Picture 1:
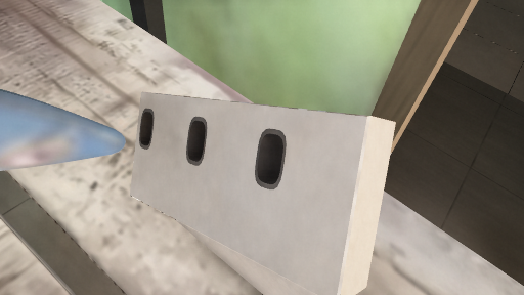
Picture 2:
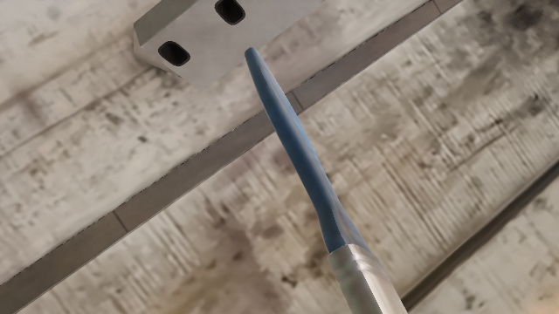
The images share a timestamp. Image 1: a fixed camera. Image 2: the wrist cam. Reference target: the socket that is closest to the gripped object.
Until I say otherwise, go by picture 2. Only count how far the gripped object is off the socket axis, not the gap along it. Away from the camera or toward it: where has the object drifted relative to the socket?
Away from it
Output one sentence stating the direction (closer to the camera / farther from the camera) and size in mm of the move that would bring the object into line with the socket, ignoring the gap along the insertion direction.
Move it 2 mm closer to the camera.
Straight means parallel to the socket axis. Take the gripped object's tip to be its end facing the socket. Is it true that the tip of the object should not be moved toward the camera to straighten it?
No
